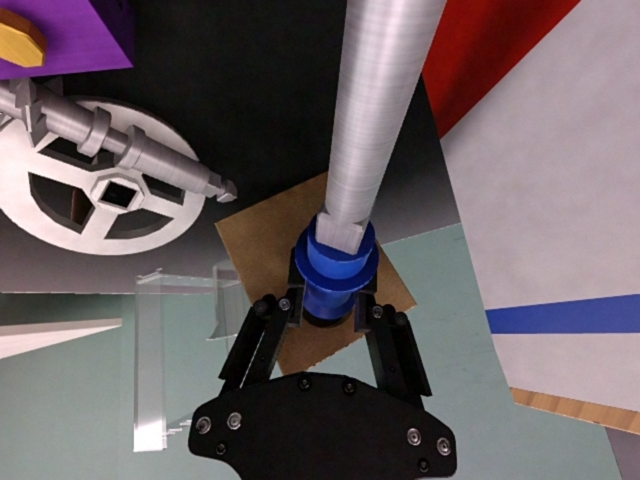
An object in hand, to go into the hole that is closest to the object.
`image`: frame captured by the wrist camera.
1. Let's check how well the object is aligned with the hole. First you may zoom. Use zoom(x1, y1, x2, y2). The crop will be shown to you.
zoom(170, 120, 510, 460)
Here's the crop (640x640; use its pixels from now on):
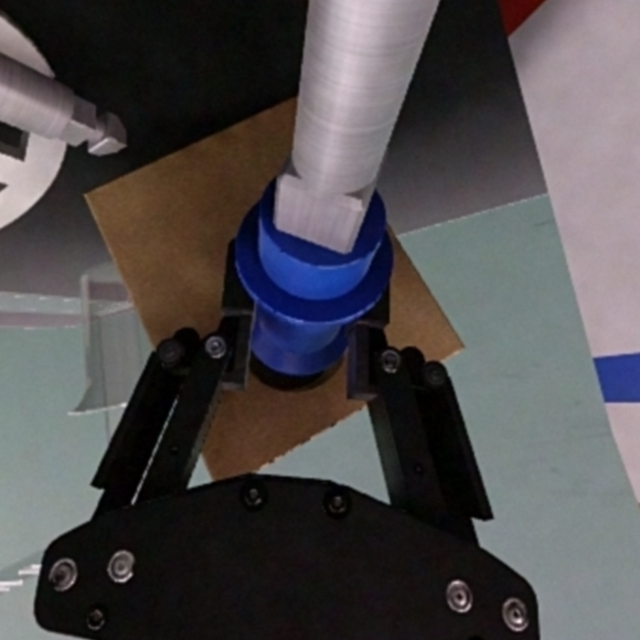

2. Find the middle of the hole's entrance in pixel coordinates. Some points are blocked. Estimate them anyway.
[292, 331]

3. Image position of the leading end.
[297, 320]

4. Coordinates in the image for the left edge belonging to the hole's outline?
[235, 331]

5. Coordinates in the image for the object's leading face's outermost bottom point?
[299, 375]

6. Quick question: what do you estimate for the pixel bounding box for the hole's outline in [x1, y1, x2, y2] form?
[235, 275, 350, 392]

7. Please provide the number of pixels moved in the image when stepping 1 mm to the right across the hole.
3.2

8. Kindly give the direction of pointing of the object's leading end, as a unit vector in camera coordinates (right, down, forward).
[-0.05, 0.51, 0.86]

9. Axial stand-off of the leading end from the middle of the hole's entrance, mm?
Hard to tell from nearly end-on: probably 0 to 16 mm. A look from the side would settle it.

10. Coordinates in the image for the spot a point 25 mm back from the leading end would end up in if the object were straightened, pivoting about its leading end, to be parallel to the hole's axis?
[303, 308]

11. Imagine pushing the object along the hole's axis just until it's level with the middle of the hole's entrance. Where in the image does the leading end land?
[296, 323]

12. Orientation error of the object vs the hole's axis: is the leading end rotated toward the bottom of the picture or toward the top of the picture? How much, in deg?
Down, 14°

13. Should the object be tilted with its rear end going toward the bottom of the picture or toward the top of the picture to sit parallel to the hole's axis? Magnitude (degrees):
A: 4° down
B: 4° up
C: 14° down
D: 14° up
C

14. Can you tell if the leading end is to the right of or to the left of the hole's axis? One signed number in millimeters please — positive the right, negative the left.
1

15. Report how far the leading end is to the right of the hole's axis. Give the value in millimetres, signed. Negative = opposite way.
1

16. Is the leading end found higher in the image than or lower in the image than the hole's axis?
Higher

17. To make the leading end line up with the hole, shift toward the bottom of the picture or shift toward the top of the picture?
Down
